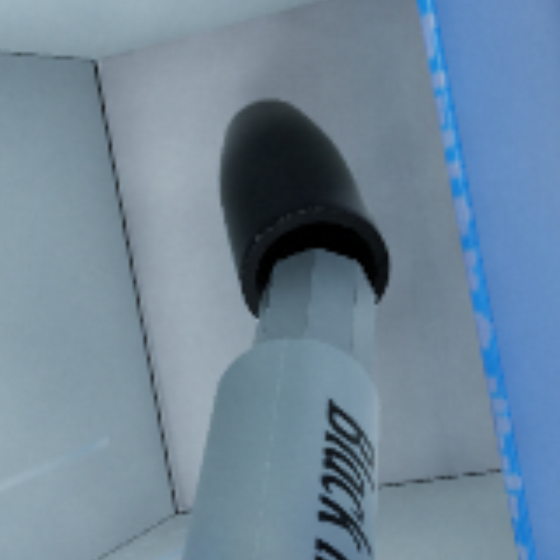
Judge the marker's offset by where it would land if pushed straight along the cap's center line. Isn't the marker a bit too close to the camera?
No
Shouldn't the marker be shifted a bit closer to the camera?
Yes
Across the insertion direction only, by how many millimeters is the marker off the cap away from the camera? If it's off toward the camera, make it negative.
+2 mm
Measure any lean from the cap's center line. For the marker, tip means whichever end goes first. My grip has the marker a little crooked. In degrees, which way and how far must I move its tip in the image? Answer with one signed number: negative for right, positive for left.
12.7°
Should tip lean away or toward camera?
toward
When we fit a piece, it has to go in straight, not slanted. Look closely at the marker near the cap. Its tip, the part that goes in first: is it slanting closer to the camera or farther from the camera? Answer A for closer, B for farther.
B
